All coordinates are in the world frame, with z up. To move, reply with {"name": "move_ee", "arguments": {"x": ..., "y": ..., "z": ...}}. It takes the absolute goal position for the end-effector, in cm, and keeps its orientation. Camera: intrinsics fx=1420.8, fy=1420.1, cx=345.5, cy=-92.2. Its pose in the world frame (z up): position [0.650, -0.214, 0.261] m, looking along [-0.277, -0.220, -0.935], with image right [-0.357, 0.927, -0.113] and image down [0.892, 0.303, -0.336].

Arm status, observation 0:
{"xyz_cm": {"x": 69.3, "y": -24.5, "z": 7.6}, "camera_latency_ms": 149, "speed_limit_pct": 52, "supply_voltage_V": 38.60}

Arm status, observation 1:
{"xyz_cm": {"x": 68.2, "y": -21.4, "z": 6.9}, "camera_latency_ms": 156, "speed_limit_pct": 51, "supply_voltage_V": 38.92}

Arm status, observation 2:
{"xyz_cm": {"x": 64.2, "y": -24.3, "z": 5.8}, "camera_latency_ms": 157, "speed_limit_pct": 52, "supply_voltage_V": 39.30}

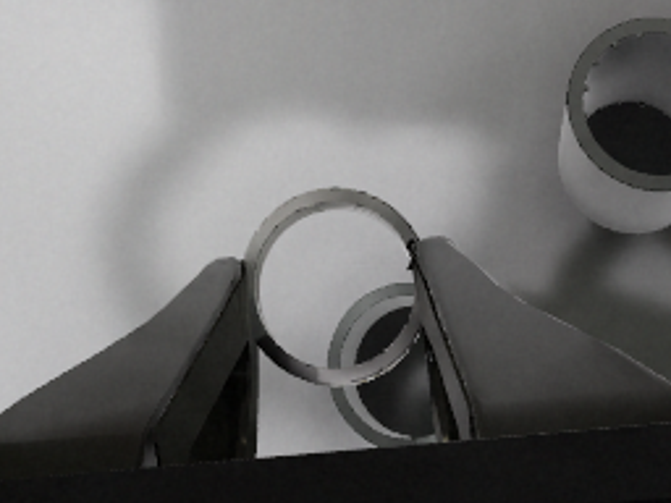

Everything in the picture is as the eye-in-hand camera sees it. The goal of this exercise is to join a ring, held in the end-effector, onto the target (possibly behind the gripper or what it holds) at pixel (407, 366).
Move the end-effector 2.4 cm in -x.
{"name": "move_ee", "arguments": {"x": 61.8, "y": -24.3, "z": 5.8}}

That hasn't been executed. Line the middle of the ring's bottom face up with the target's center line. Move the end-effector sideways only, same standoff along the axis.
{"name": "move_ee", "arguments": {"x": 64.8, "y": -23.3, "z": 5.8}}

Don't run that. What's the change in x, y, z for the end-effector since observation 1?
{"x": -4.0, "y": -2.9, "z": -1.1}
